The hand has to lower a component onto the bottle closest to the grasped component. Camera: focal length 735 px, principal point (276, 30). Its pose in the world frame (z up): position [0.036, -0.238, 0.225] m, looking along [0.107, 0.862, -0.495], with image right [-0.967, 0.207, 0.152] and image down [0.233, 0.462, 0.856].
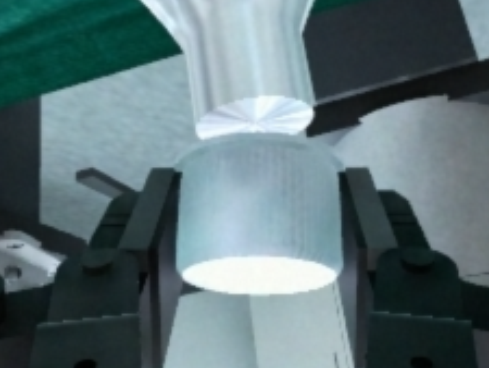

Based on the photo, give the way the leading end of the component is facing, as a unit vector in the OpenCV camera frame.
[0.00, -0.85, 0.53]
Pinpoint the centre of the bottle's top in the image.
(255, 123)
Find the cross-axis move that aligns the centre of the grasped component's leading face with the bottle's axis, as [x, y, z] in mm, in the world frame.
[0.7, 5.3, 0.0]
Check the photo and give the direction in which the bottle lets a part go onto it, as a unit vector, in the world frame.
[0.00, 0.00, -1.00]
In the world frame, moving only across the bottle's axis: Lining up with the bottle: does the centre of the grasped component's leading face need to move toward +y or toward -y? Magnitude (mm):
+y, 5.3 mm
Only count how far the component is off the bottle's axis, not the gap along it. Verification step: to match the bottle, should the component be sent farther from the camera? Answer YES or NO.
YES
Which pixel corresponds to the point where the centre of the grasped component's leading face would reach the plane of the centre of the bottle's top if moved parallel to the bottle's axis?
(252, 114)
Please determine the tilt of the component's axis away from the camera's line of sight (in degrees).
68.4°
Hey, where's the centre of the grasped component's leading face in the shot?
(260, 166)
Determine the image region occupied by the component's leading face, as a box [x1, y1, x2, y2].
[175, 131, 344, 195]
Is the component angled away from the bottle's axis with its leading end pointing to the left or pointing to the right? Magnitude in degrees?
Right, 8.5°
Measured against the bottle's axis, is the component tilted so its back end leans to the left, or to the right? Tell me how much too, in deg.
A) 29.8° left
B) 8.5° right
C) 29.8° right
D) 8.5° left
D
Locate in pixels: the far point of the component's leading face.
(264, 195)
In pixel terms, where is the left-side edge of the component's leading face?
(175, 167)
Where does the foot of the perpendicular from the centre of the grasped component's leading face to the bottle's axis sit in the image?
(262, 174)
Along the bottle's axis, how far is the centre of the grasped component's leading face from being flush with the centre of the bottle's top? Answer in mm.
11.6 mm
